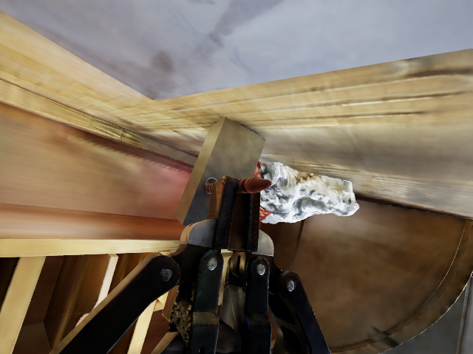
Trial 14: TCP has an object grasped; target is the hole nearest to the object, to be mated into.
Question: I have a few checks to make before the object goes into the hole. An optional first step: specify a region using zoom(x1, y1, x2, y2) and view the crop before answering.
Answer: zoom(160, 140, 260, 240)
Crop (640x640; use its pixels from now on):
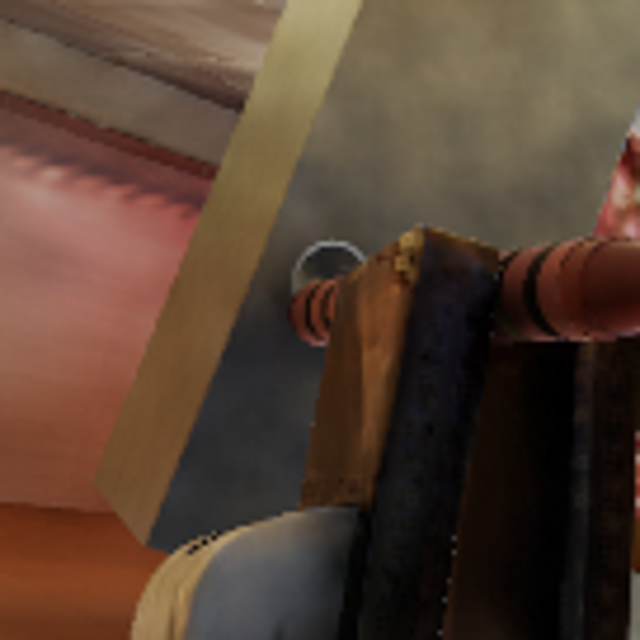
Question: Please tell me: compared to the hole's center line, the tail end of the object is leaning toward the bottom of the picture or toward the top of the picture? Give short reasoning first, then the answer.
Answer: Leading end at (316, 314)
50 mm back along its center line: (481, 299)
If it were straight, that would be at (478, 351)
The difference has a component of 51.5 px toward the top of the picture
At about 11.01 px/mm, that's 51.5 / 11.01 = 4.7 mm
Its tail end leans asin(4.7 / 50) = 5° that way, so its leading end points toward the bottom of the picture
Final answer: up
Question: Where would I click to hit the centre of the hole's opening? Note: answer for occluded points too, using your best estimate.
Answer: (332, 282)
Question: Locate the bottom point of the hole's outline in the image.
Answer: (325, 318)
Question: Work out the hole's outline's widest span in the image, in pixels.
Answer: 74
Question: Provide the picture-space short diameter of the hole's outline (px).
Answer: 70
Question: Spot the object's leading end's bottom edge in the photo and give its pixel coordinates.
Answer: (311, 343)
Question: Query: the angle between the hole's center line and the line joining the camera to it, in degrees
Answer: 18
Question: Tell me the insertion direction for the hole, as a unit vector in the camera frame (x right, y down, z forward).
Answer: [-0.41, -0.02, 0.91]
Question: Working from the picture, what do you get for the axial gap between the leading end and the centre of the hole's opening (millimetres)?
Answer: 1.2
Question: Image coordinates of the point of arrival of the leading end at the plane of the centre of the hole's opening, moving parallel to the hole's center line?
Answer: (313, 313)
